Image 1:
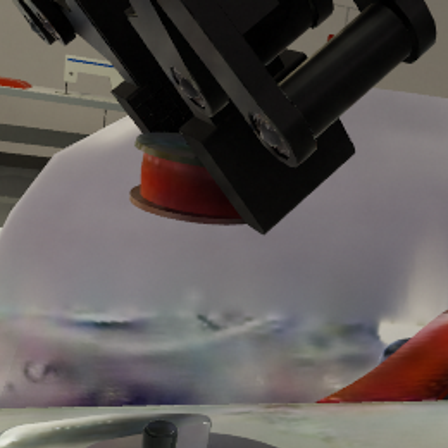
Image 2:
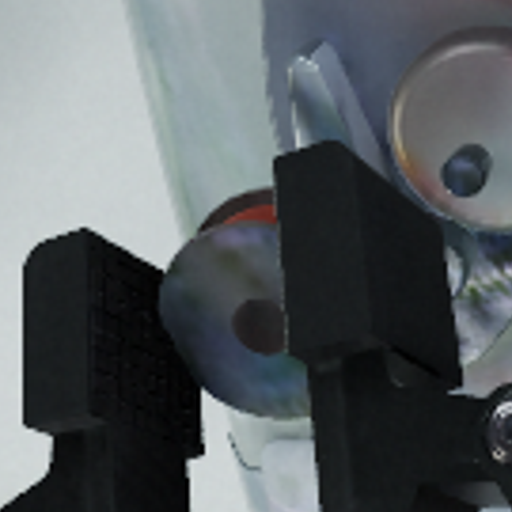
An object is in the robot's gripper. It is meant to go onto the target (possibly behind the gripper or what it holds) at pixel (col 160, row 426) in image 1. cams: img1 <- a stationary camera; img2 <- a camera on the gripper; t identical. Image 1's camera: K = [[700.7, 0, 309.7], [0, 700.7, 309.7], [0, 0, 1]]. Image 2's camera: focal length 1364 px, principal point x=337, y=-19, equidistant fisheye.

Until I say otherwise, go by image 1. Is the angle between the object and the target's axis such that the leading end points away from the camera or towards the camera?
away
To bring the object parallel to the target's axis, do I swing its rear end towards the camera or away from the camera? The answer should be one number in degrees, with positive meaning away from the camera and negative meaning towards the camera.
4
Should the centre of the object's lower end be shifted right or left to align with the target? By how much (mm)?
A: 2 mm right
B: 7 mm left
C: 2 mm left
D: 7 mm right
C
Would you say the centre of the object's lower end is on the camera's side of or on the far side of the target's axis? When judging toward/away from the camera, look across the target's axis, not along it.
far side
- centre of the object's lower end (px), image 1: x=199, y=204
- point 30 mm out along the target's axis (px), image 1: x=180, y=246
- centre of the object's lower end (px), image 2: x=292, y=283
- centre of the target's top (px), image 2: x=461, y=178
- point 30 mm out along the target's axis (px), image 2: x=388, y=293
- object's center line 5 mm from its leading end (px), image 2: x=277, y=308
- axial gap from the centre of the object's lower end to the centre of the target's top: 35 mm
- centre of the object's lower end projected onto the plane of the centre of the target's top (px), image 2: x=394, y=153
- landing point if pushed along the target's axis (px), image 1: x=176, y=404
